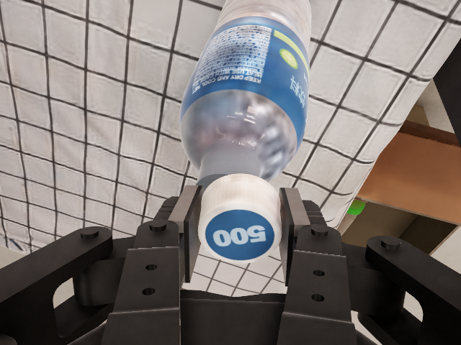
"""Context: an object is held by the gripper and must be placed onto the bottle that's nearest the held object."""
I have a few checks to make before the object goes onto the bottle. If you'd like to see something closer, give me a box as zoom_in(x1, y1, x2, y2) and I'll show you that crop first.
zoom_in(150, 90, 350, 290)
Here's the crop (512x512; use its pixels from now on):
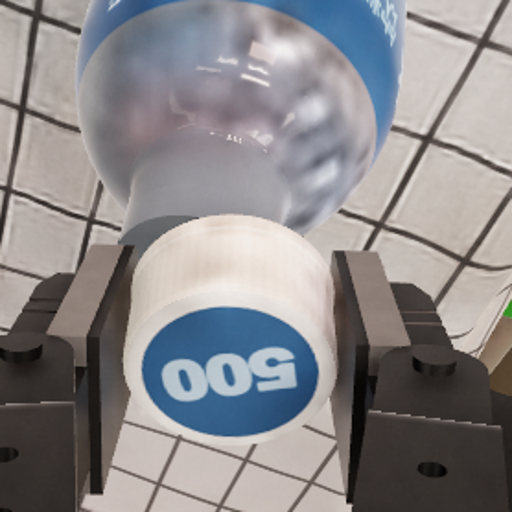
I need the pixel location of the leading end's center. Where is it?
[232, 297]
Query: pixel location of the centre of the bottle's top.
[190, 272]
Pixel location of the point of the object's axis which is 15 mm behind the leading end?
[230, 364]
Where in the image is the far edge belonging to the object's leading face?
[216, 371]
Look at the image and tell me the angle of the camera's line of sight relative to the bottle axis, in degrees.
48°
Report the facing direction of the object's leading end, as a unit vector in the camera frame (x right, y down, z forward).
[0.04, -0.56, 0.82]
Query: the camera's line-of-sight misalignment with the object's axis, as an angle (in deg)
39°
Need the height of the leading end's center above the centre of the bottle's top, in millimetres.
6.1 mm
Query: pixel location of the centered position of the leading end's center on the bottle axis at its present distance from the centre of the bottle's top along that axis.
[183, 300]
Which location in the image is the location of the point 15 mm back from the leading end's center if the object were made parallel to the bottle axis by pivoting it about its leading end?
[217, 374]
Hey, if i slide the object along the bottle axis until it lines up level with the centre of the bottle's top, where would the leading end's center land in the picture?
[238, 269]
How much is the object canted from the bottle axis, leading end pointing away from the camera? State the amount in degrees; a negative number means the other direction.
10
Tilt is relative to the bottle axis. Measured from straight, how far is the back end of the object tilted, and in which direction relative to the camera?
10°, toward the camera
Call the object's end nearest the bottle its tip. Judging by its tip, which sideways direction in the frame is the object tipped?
Left
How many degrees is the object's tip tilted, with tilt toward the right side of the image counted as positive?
-5°
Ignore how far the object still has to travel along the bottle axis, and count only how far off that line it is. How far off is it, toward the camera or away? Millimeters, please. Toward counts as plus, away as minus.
+3.2 mm
